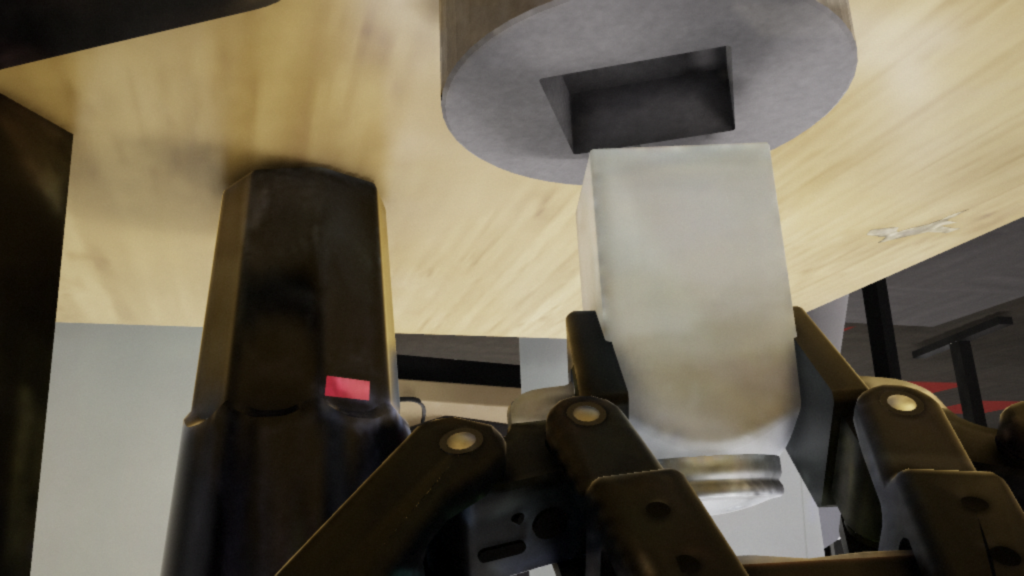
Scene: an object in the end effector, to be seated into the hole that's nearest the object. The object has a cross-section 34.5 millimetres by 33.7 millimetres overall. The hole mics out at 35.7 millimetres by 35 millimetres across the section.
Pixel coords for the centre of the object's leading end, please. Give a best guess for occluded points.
(663, 179)
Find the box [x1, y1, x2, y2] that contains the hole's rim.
[538, 44, 735, 154]
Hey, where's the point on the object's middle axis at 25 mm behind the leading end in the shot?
(676, 294)
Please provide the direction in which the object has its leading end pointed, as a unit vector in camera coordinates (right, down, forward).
[-0.05, -0.96, 0.27]
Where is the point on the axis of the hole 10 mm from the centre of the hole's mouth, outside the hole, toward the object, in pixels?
(647, 151)
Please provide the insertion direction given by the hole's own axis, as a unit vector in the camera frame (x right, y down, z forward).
[-0.04, -0.96, 0.29]
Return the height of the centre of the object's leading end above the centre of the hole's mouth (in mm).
12.6
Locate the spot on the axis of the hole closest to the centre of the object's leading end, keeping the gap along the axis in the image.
(648, 162)
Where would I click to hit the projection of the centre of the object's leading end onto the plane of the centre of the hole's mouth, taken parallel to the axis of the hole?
(658, 124)
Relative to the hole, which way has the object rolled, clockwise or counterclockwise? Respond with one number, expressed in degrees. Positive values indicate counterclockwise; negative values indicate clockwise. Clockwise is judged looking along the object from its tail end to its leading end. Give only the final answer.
-16
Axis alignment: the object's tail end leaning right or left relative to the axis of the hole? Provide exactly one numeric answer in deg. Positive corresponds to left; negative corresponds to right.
0
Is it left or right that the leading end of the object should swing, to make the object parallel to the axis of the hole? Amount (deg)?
0°
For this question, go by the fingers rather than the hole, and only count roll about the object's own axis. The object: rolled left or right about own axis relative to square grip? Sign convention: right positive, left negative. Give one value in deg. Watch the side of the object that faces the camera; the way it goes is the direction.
2
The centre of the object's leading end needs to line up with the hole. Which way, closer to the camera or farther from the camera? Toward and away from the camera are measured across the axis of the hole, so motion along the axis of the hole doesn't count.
closer
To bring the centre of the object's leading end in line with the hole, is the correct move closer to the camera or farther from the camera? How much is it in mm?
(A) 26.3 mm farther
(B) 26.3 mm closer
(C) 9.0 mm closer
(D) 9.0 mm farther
C
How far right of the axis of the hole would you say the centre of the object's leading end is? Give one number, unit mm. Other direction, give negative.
2.7
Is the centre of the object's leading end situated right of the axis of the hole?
yes
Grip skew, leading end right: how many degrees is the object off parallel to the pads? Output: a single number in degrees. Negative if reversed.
-1
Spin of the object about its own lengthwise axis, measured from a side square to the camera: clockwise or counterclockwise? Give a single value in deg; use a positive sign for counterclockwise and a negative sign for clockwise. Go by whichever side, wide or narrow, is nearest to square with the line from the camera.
-13
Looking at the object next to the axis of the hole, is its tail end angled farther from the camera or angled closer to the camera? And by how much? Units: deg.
1° farther
